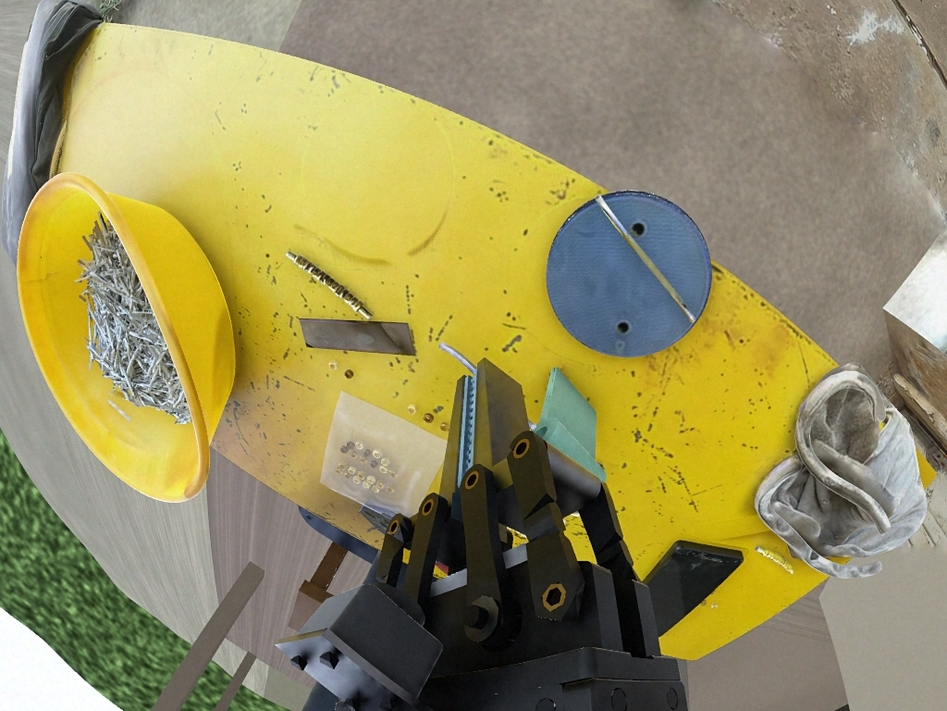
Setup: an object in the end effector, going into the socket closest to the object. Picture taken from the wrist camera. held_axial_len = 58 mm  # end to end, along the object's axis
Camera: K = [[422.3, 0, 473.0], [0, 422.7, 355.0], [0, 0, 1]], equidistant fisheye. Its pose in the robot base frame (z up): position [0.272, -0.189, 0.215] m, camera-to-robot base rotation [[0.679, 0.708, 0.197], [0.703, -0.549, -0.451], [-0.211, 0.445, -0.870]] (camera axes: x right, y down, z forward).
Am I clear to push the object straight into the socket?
Not yet. Swing the object's rear end 2 degrees right and 7 degrees closer to the camera, pivoting on its leading end. Then slide it straight in.
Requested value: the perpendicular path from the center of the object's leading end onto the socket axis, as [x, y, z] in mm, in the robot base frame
[0.0, 0.5, 1.5]
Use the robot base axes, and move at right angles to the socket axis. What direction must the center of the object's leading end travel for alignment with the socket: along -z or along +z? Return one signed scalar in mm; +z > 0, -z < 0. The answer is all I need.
1.5
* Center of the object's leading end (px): x=535, y=428
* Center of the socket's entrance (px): x=539, y=434
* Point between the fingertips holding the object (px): x=489, y=387
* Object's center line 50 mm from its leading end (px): x=455, y=353
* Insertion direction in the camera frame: [0.68, 0.71, 0.20]
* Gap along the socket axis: 2.8 mm
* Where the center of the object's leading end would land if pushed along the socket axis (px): x=538, y=432
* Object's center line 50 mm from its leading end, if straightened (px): x=459, y=351
